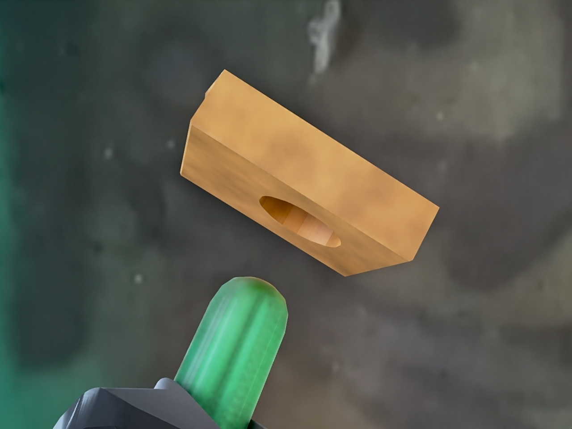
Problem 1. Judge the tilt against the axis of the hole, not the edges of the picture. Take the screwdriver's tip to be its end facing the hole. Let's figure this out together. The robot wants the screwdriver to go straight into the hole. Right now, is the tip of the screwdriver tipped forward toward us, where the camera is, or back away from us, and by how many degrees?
Back away from us, 11 degrees.
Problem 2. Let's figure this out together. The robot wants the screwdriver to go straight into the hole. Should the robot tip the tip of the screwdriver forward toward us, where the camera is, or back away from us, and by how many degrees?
Forward toward us, 11 degrees.
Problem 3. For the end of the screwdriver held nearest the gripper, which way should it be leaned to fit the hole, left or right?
left
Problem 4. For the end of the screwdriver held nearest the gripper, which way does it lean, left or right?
right
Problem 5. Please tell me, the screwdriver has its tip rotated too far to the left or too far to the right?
Too far to the left.
